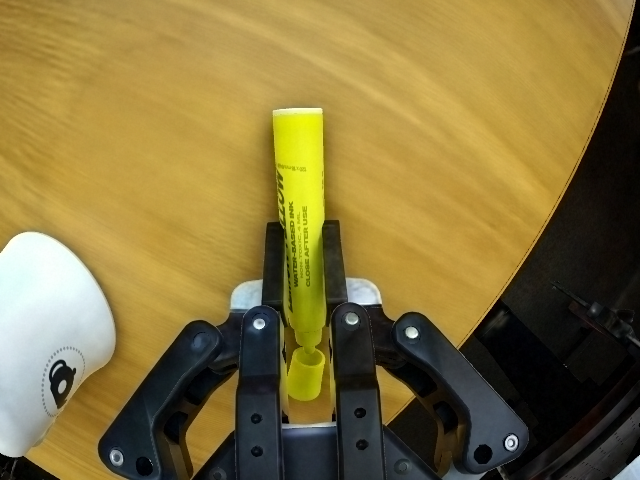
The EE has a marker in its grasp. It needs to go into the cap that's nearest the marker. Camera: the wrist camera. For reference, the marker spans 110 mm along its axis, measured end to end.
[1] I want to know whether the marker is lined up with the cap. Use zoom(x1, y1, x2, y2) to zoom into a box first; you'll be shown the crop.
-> zoom(260, 300, 360, 400)
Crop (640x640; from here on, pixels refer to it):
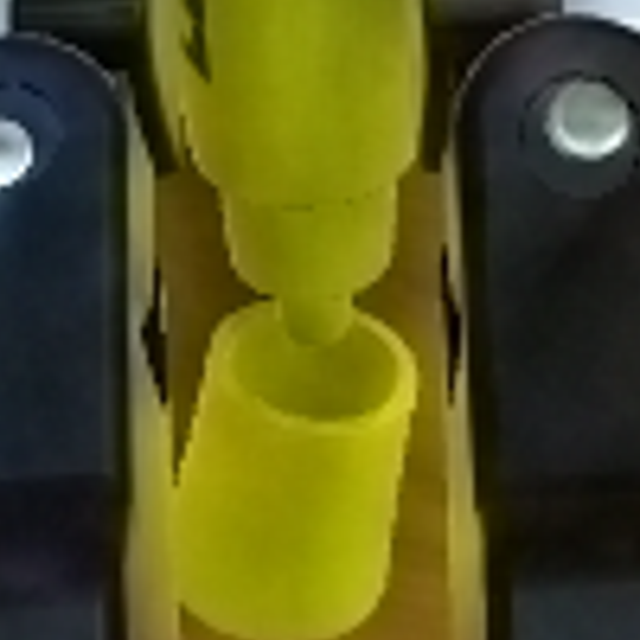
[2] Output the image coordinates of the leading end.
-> (317,344)
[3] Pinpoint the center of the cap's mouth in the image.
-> (314,362)
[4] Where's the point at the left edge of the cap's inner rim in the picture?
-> (229,344)
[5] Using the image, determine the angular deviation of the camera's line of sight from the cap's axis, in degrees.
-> 49.9°
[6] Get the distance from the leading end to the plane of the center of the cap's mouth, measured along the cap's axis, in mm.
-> 0.4 mm
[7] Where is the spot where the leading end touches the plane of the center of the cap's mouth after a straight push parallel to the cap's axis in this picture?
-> (316,348)
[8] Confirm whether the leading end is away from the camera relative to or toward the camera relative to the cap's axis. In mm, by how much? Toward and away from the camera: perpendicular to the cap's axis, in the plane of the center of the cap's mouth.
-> away, 1.8 mm
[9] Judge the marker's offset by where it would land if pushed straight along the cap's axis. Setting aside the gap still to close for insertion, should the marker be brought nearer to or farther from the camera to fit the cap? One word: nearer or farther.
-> nearer
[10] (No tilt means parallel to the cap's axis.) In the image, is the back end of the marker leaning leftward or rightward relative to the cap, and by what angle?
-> Leftward, 11.4°
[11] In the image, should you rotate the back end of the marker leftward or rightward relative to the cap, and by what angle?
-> Rightward, 11.4°
